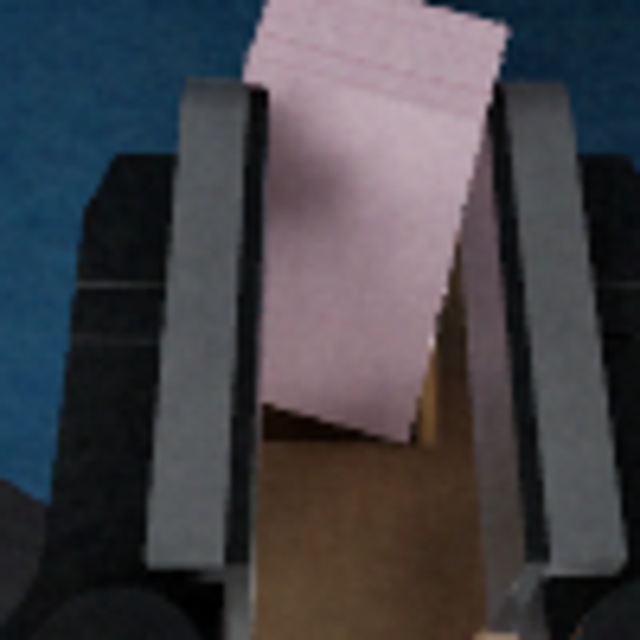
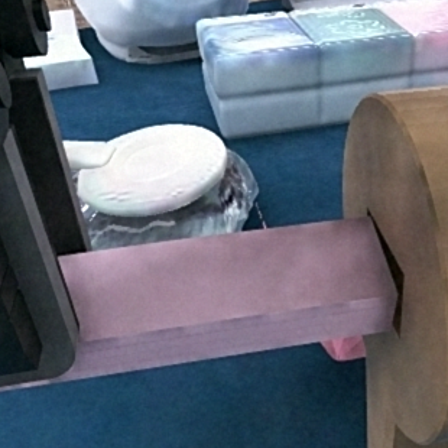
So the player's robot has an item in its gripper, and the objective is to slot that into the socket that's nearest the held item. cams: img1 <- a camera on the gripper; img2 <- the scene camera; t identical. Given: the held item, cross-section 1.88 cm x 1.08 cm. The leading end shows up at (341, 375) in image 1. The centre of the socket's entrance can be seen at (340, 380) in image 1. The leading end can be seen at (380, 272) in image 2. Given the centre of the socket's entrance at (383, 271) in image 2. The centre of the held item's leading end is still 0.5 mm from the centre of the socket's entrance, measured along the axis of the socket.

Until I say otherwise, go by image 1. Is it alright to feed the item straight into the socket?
No. Turn the item 14 deg counterclockwise, as seen from its rear end. Then slide it straight in.
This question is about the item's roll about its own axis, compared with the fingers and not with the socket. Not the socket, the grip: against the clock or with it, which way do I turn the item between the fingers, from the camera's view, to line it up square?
against
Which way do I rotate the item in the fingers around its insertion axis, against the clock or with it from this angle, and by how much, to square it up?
Against the clock, 16°
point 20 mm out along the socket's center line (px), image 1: (345, 315)
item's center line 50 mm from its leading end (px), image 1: (361, 192)
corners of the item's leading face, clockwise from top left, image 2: (370, 215), (398, 294), (390, 330), (365, 254)
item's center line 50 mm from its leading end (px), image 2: (98, 311)
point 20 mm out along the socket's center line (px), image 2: (275, 287)
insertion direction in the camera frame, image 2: [0.97, -0.15, 0.17]
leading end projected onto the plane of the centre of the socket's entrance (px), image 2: (382, 272)
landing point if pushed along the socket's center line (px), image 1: (341, 377)
